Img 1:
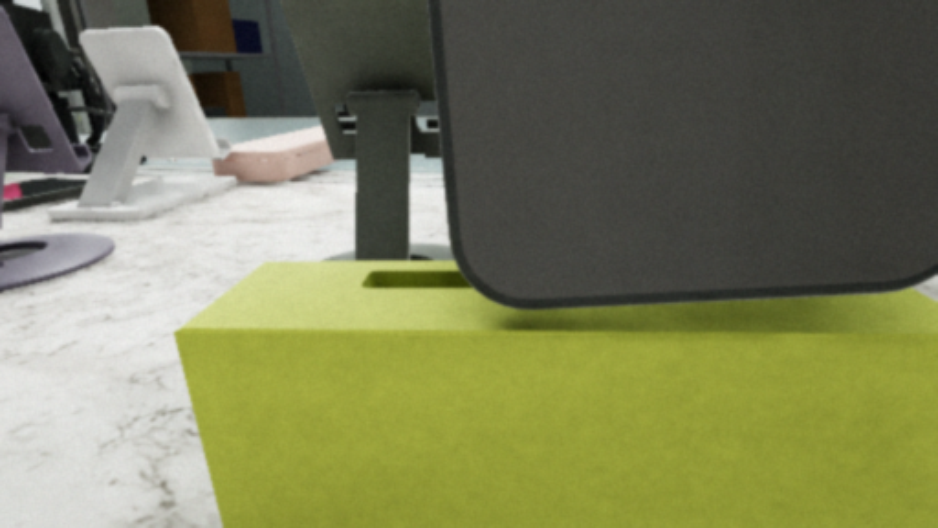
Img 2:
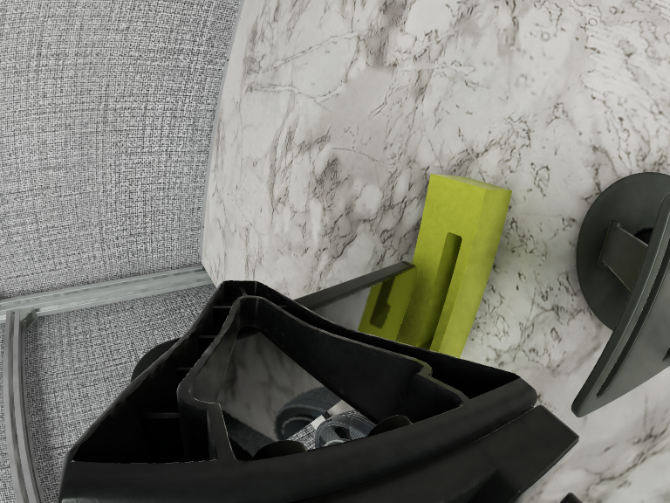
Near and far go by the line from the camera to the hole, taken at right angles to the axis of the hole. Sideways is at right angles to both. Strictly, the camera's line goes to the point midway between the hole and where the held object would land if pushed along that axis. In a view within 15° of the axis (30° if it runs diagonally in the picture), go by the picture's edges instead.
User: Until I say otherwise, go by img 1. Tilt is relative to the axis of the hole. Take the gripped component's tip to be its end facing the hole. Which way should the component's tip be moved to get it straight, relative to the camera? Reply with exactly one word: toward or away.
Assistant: away

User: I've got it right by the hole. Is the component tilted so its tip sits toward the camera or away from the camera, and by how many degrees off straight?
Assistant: Tip toward the camera, 9°

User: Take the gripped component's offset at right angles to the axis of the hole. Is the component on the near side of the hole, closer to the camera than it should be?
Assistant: Yes

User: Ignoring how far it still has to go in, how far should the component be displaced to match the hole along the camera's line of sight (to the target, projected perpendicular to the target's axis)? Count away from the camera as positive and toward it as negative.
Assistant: +14.7 mm

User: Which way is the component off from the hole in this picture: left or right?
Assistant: right

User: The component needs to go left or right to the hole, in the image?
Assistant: Left

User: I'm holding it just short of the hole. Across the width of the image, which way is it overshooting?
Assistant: To the right.

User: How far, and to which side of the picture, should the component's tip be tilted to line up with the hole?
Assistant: 6° to the left

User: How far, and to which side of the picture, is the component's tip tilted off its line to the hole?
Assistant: 6° to the right
